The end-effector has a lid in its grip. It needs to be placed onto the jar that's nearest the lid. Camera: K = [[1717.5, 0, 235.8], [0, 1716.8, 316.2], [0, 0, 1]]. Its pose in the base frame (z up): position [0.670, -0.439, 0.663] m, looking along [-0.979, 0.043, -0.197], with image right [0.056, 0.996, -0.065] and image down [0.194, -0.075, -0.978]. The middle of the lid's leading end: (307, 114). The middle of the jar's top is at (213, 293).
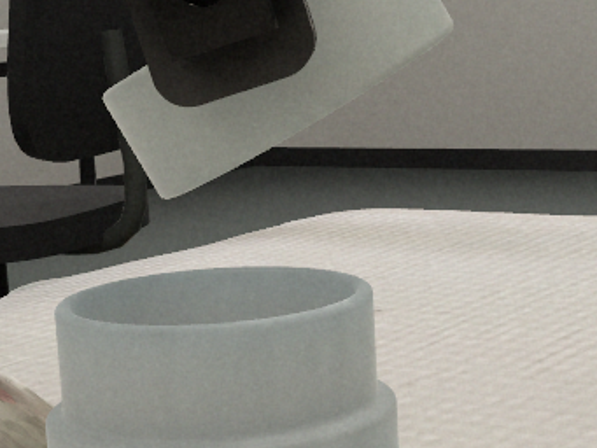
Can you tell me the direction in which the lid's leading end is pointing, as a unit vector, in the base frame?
[0.06, 0.45, -0.89]

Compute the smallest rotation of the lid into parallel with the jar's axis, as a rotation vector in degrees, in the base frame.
[-27, 3, 0]

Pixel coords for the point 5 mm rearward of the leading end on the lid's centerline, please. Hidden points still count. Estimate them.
(290, 85)

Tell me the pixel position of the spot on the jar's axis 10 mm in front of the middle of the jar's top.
(208, 224)

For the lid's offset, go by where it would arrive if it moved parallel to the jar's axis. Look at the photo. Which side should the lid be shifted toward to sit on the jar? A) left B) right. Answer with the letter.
A

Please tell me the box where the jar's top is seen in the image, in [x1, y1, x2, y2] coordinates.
[54, 264, 370, 327]

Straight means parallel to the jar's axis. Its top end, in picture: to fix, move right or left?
right

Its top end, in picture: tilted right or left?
left

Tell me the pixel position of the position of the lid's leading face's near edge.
(311, 125)

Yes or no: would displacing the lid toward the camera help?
Yes

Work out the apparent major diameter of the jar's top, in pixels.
317

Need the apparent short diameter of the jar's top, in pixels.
58

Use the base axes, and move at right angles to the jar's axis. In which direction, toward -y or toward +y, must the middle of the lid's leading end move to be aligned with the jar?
-y

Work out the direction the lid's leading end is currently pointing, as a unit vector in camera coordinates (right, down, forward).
[0.51, 0.85, 0.14]

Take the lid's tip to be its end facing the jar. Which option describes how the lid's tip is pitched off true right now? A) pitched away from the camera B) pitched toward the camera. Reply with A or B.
B

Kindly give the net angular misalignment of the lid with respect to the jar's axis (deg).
27
